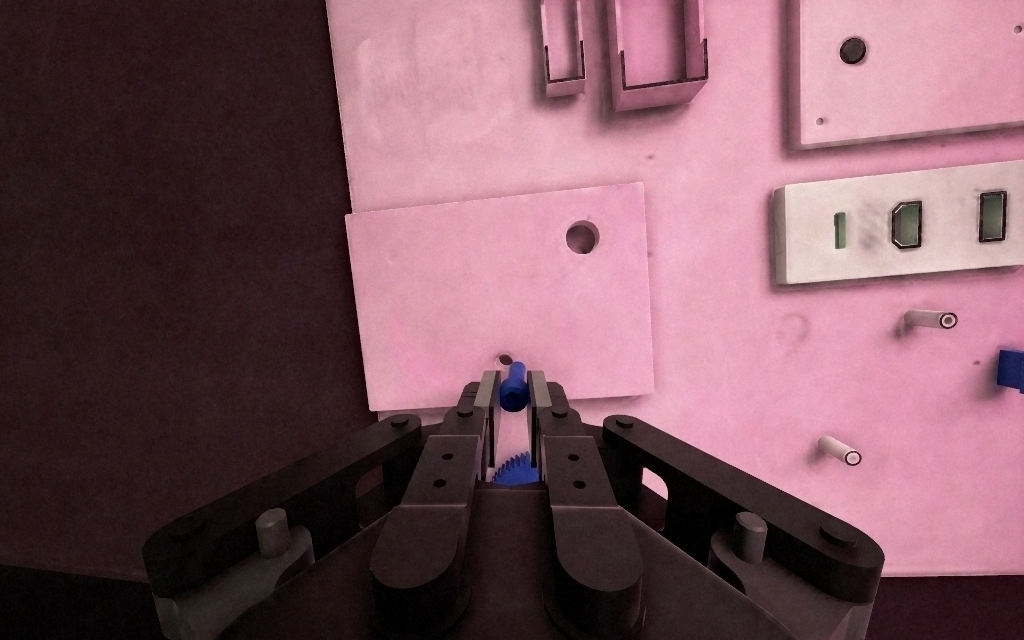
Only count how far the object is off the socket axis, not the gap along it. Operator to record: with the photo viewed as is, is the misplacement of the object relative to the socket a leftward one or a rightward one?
Rightward
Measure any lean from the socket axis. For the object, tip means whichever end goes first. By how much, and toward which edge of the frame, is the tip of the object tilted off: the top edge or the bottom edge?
15° toward the top edge
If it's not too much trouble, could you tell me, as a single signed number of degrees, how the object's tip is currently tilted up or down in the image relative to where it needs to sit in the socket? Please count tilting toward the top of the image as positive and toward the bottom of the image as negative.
+15°
